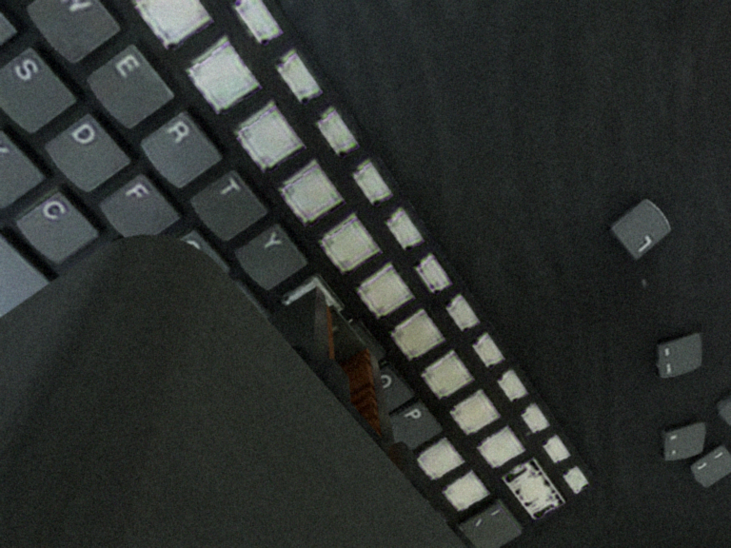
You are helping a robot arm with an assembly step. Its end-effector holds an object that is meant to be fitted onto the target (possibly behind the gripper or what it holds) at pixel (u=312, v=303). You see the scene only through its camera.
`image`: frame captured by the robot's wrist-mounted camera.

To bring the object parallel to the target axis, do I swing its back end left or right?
right

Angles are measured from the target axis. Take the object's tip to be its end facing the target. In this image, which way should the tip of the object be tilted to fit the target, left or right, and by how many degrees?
Left, 7 degrees

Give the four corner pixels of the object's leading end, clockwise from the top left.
(283, 335), (333, 304), (367, 346), (318, 375)

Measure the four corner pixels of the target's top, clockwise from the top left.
(279, 299), (318, 273), (345, 307), (307, 332)

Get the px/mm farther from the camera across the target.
3.1

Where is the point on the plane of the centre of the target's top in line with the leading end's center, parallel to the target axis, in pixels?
(313, 294)

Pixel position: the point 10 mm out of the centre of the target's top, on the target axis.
(317, 321)

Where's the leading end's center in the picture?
(325, 340)

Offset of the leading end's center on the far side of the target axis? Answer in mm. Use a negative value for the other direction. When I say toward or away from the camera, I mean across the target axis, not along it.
-2.8

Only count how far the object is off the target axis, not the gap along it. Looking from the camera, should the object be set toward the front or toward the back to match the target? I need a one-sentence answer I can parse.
It should be set toward the back.

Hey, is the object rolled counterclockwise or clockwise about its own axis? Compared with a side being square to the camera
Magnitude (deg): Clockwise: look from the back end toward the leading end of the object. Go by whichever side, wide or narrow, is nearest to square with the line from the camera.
33° counterclockwise

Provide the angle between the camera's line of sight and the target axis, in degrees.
30

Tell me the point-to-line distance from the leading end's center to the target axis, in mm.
2.9
